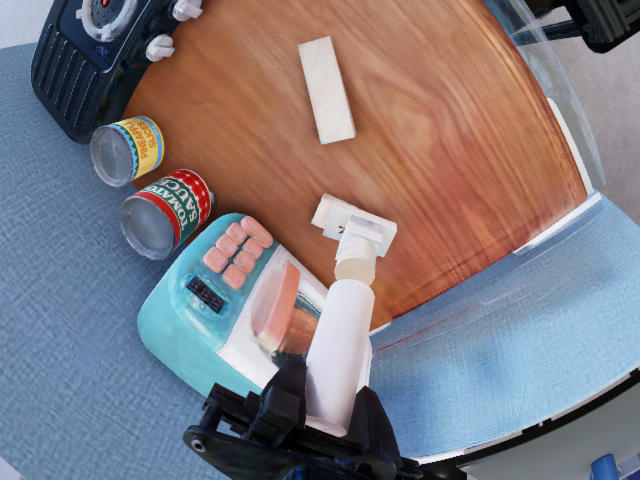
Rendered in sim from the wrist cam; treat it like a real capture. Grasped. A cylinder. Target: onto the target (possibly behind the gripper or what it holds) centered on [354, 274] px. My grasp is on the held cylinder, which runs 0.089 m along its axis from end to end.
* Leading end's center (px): (351, 295)
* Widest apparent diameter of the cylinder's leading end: 46 px
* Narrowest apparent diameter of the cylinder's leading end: 31 px
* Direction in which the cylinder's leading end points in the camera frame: [0.25, -0.60, 0.76]
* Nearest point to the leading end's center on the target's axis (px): (350, 300)
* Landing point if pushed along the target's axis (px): (355, 269)
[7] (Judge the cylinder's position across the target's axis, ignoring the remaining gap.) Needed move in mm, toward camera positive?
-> -5 mm
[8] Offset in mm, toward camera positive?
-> 5 mm
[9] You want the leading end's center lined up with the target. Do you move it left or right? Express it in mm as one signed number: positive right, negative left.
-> 0
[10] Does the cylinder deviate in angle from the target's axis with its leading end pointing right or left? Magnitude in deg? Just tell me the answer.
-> Right, 3.7°
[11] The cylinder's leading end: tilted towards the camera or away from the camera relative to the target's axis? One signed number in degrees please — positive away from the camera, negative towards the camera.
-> -8.8
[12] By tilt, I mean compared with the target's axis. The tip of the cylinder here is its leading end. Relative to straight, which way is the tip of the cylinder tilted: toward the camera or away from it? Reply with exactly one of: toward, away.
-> toward
